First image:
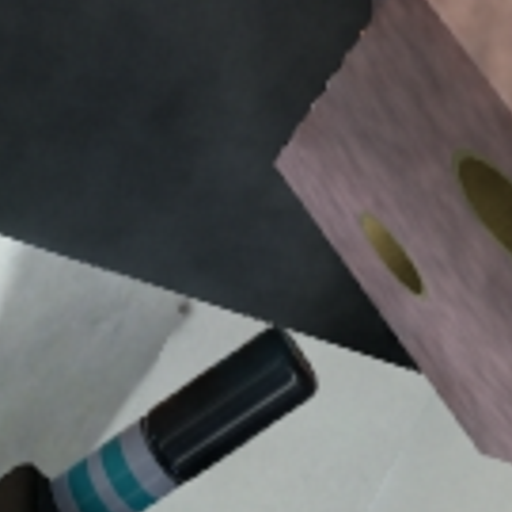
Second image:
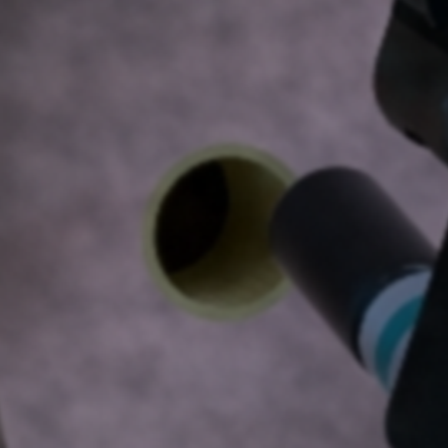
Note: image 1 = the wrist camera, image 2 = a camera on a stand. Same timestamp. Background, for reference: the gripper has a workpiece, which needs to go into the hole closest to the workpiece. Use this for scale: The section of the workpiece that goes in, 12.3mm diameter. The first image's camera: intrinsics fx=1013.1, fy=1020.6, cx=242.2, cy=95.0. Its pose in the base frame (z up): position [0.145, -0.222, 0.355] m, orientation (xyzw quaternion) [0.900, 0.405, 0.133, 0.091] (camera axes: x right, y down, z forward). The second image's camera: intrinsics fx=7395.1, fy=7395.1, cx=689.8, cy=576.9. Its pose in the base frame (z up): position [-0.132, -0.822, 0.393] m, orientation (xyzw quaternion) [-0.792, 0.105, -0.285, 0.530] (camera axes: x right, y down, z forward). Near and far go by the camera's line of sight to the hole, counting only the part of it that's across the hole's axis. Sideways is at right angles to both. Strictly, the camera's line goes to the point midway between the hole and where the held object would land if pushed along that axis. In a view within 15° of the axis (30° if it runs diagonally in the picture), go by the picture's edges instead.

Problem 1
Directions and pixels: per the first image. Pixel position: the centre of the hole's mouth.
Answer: (392, 255)

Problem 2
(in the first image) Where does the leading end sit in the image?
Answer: (299, 355)

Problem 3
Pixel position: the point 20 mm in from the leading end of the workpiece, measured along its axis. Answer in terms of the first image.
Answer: (194, 428)

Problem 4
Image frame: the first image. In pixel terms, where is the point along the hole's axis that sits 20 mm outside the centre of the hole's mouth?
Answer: (294, 329)

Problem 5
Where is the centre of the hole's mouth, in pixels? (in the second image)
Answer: (227, 232)

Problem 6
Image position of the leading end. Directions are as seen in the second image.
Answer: (324, 220)

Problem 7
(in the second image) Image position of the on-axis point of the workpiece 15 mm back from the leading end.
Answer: (379, 284)

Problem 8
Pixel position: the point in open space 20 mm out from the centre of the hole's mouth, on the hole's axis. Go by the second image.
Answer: (291, 261)

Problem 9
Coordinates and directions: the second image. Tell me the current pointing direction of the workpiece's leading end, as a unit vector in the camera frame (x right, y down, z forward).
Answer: [-0.38, -0.43, 0.82]

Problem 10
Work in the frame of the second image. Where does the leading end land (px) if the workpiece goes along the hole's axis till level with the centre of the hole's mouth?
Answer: (253, 190)

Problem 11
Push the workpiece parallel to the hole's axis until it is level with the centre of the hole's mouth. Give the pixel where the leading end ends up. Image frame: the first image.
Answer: (410, 271)

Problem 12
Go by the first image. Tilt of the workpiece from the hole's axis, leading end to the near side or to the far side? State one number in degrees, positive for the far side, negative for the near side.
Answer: -15.7

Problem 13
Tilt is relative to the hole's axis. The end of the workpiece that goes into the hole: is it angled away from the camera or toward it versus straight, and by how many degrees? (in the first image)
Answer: Toward the camera, 15.7°

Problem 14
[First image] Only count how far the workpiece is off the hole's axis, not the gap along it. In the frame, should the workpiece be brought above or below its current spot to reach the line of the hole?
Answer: Above

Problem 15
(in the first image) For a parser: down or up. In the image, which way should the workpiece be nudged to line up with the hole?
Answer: up

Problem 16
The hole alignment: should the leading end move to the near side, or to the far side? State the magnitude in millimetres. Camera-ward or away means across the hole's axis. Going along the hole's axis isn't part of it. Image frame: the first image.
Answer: 3.1 mm to the far side

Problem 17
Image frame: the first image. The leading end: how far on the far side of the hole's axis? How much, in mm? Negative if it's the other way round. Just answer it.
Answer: -3.1
